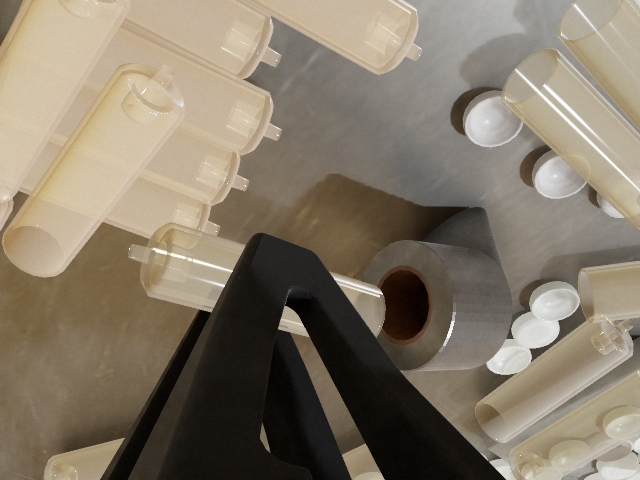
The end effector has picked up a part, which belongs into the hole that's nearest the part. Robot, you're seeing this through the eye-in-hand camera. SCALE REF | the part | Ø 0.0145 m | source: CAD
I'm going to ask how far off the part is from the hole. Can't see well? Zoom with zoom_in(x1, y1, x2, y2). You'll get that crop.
zoom_in(120, 100, 480, 460)
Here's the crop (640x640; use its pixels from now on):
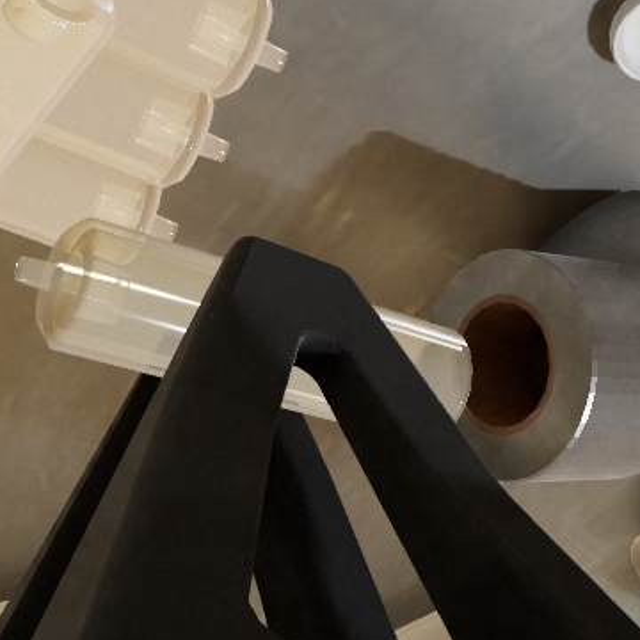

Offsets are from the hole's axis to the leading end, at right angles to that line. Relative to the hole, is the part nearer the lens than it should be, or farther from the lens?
Farther

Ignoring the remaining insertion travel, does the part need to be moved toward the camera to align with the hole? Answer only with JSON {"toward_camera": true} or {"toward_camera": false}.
{"toward_camera": true}

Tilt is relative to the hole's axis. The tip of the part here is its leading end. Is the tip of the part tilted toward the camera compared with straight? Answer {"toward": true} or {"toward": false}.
{"toward": true}

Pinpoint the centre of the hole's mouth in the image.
[501, 364]

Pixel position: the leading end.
[437, 386]

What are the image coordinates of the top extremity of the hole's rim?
[503, 301]

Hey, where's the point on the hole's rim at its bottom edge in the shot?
[499, 428]

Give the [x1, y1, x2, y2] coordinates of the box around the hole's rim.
[456, 302, 548, 428]

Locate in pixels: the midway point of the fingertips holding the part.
[254, 303]

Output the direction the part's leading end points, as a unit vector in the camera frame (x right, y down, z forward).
[0.83, 0.28, 0.49]

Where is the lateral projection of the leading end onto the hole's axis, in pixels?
[482, 363]

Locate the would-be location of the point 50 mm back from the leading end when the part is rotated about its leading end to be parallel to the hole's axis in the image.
[74, 375]

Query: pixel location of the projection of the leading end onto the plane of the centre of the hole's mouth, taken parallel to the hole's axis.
[456, 387]
